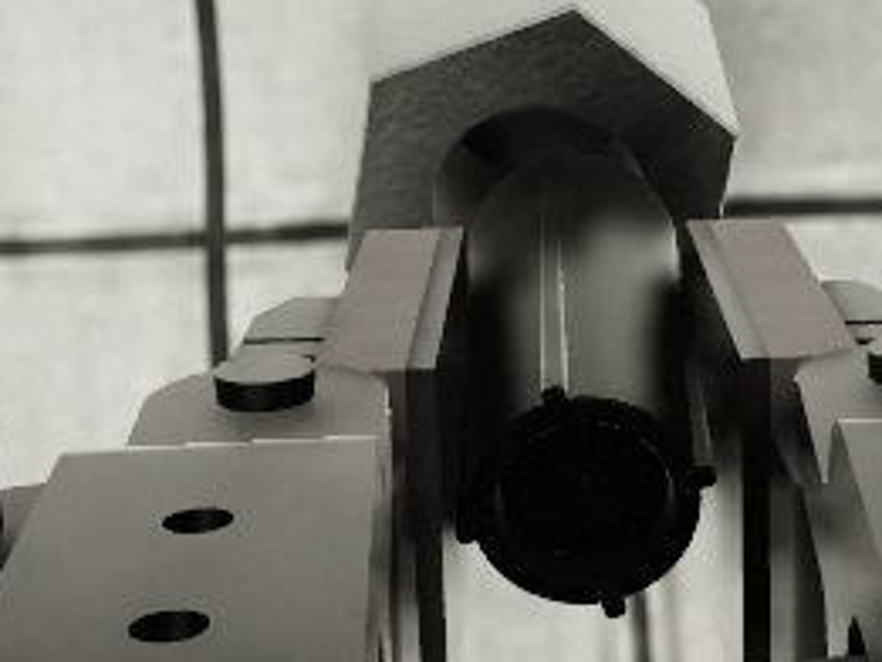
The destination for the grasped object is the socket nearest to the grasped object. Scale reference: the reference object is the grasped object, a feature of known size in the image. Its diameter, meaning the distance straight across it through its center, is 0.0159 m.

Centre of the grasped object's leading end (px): (572, 251)
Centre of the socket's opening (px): (539, 205)
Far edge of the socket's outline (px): (544, 300)
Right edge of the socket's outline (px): (646, 200)
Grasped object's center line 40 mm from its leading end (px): (584, 493)
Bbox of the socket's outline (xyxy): [432, 105, 646, 301]
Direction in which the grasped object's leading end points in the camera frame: [-0.05, -0.37, 0.93]
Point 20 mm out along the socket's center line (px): (543, 324)
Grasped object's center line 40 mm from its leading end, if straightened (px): (591, 541)
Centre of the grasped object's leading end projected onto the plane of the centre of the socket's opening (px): (571, 231)
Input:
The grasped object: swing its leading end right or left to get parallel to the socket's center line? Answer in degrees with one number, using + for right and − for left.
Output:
0
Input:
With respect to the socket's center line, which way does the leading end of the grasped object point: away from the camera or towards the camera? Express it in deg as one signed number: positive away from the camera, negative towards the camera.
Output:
5
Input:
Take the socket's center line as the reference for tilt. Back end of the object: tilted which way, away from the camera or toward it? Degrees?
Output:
Toward the camera, 5°
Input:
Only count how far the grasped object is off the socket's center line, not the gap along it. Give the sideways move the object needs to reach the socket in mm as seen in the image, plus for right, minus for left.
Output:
-2 mm
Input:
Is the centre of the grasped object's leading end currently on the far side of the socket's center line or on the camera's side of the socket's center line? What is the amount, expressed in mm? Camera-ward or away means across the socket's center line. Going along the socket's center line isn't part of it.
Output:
Far side, 2 mm
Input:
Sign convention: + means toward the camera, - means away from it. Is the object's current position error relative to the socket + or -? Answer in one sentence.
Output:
The error is -.
